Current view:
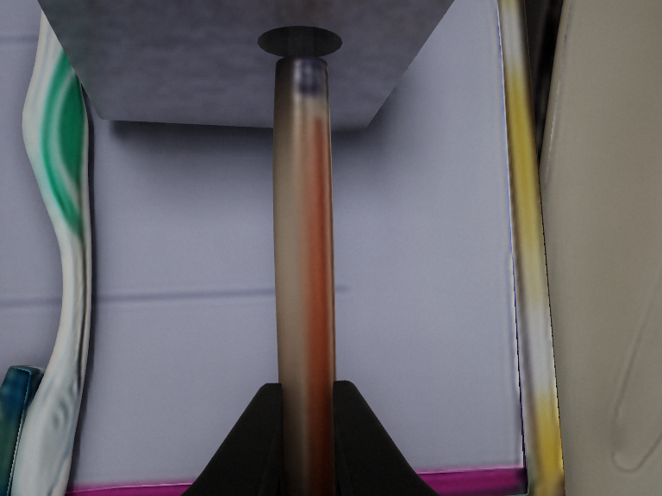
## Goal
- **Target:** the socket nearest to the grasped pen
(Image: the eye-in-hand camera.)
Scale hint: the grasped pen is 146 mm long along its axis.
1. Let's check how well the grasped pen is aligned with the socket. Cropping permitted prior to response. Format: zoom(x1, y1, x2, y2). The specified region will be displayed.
zoom(110, 0, 400, 290)
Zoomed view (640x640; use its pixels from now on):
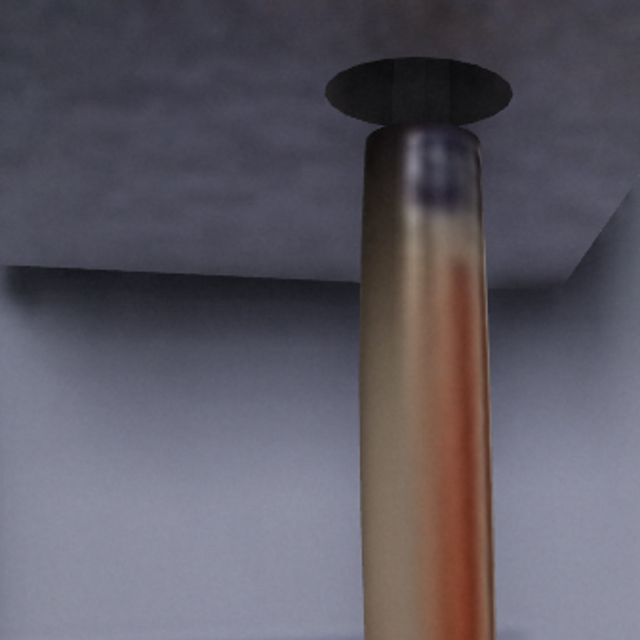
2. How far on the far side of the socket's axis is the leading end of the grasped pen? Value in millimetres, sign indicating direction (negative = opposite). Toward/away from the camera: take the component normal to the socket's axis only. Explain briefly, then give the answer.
Leading end at (422, 142), socket at (418, 94)
Gap along the axis ≈ 3.2 mm
Pushed straight in, it lands at (422, 104)
Its miss has a component of 9.7 px further from the camera
Scale that way ≈ 5.22 px/mm
Offset = 9.7 / 5.22 = 1.9 mm
=> 1.9
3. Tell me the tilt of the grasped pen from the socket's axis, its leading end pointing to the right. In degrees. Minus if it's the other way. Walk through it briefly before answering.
Leading end at (422, 142)
30 mm back along its center line: (429, 506)
If it were straight, that would be at (419, 507)
The difference has a component of 9.6 px to the right
At about 12.8 px/mm, that's 9.6 / 12.8 = 0.7 mm
Its rear end leans asin(0.7 / 30) = 1° that way, so its leading end points to the left
=> -1
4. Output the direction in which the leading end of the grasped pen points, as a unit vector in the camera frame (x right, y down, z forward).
[-0.02, -0.99, 0.15]
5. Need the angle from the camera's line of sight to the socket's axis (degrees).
66
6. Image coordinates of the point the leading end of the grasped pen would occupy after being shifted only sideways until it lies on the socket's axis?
(418, 133)
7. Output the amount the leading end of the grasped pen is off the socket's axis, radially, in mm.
1.9
